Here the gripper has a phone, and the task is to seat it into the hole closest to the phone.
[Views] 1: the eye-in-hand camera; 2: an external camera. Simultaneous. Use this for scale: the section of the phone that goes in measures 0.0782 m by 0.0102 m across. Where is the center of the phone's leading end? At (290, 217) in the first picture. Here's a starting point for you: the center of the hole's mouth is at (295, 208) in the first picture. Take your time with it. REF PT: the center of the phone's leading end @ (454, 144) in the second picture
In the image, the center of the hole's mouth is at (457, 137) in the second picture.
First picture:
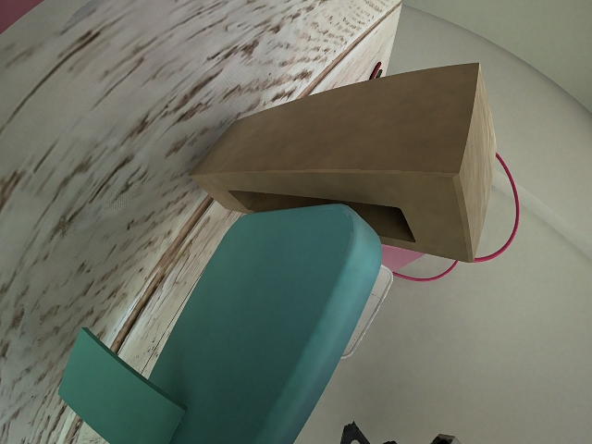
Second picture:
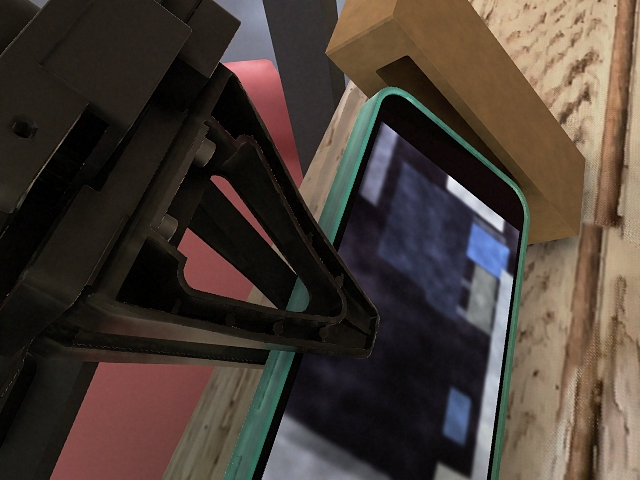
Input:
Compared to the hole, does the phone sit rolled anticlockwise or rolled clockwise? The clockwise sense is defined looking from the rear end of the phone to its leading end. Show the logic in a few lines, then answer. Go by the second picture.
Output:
Across its leading end, its midline runs from (391, 92) to (511, 192)
Matched to the hole, that would run from (403, 84) to (497, 197)
So it's rolled about 11° anticlockwise
Answer: Anticlockwise
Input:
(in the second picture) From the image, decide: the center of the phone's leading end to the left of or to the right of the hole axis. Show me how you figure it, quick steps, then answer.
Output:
Leading end at (454, 144), hole at (457, 137)
Gap along the axis ≈ 3.9 mm
Pushed straight in, it lands at (455, 136)
Its miss has a component of 2.0 px to the left
Scale that way ≈ 2.71 px/mm
Offset = 2.0 / 2.71 = 0.7 mm
Answer: Left
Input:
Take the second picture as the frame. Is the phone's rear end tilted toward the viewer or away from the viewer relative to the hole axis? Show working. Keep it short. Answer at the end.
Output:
Leading end at (454, 144)
50 mm back along its center line: (429, 251)
If it were straight, that would be at (428, 258)
The difference has a component of 6.1 px toward the viewer
At about 1.51 px/mm, that's 6.1 / 1.51 = 4.0 mm
Its rear end leans asin(4.0 / 50) = 5° that way, so its leading end points away from the viewer
Answer: Toward
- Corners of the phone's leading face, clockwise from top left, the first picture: (241, 213), (350, 199), (375, 224), (259, 226)
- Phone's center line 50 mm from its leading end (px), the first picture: (216, 355)
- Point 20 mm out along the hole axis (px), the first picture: (262, 258)
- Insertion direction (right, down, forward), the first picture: [0.52, -0.80, 0.30]
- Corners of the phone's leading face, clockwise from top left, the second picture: (381, 99), (400, 84), (521, 186), (500, 196)
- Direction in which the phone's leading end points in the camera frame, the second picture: [0.29, -0.79, 0.54]
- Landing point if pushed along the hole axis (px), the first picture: (296, 208)
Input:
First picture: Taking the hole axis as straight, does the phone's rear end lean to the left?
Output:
No
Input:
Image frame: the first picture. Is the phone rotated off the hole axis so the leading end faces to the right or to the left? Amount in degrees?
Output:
Left, 4°
